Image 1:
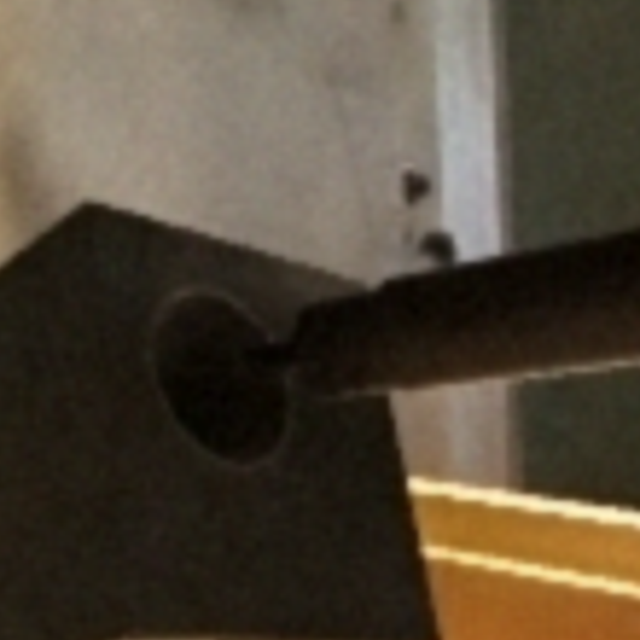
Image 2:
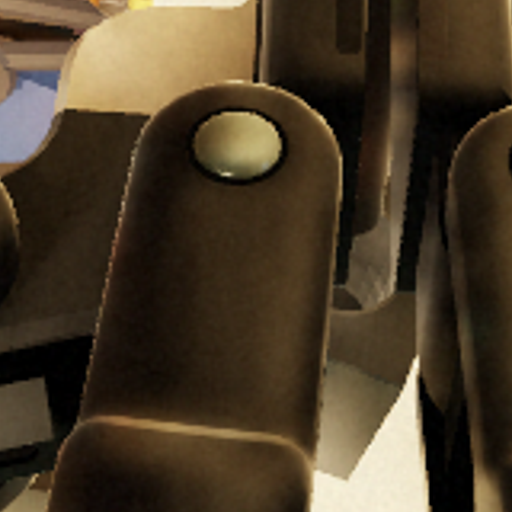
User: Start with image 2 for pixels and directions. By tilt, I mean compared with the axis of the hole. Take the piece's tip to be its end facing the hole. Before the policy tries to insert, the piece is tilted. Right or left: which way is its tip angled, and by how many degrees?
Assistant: Right, 10 degrees
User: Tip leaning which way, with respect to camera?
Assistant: Toward the camera.
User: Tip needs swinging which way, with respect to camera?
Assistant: Away from the camera.
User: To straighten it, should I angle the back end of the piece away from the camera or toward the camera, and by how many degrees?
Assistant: Toward the camera, 11 degrees
